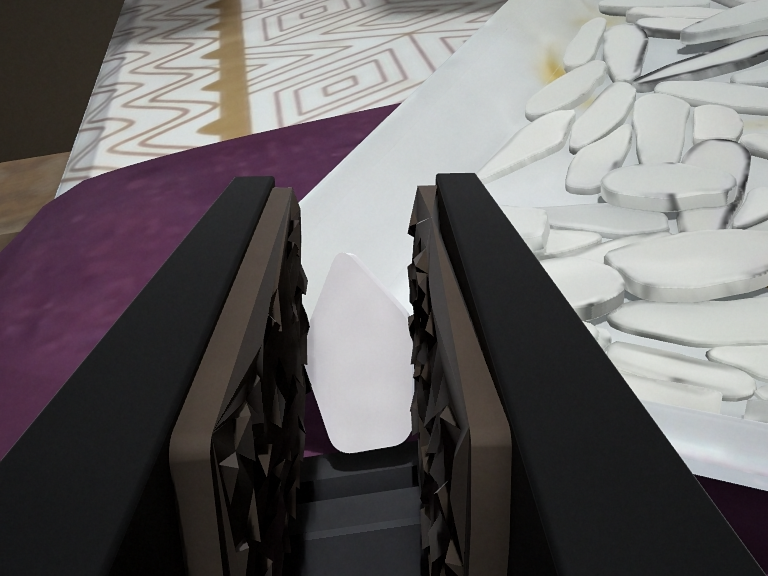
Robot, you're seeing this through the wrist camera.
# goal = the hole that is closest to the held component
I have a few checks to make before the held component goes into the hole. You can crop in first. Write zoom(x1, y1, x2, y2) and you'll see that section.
zoom(170, 120, 600, 550)
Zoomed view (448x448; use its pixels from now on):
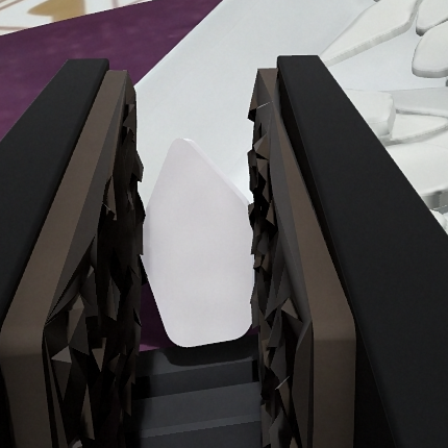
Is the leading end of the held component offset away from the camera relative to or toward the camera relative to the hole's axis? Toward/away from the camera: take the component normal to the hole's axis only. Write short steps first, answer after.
Leading end at (213, 340), hole at (188, 380)
Gap along the axis ≈ 2.5 mm
Pushed straight in, it lands at (217, 363)
Its miss has a component of 12.0 px away from the camera
Scale that way ≈ 3.43 px/mm
Offset = 12.0 / 3.43 = 3.5 mm
So: away
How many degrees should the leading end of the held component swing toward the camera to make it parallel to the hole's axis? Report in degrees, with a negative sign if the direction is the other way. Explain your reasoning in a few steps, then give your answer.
Leading end at (213, 340)
20 mm back along its center line: (187, 150)
If it were straight, that would be at (183, 151)
The difference has a component of 1.8 px away from the camera
At about 0.79 px/mm, that's 1.8 / 0.79 = 2.3 mm
Its tail end leans asin(2.3 / 20) = 7° that way, so its leading end points toward the camera
So: -7
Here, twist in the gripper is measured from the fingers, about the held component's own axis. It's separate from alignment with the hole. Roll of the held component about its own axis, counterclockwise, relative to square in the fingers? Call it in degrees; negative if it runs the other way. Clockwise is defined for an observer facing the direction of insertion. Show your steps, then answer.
Across its leading end, its midline runs from (173, 344) to (254, 335)
Square in the fingers, that would run from (172, 346) to (254, 334)
So it's rolled about 10° clockwise
So: -10
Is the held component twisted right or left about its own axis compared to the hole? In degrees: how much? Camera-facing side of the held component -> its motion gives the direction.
left, 8°
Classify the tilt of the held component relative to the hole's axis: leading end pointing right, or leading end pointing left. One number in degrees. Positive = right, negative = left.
-1
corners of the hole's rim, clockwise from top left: (123, 379), (257, 359), (259, 381), (115, 402)
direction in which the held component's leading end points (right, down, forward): [0.14, 0.99, 0.00]
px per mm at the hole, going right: 10.0
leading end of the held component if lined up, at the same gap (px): (184, 356)
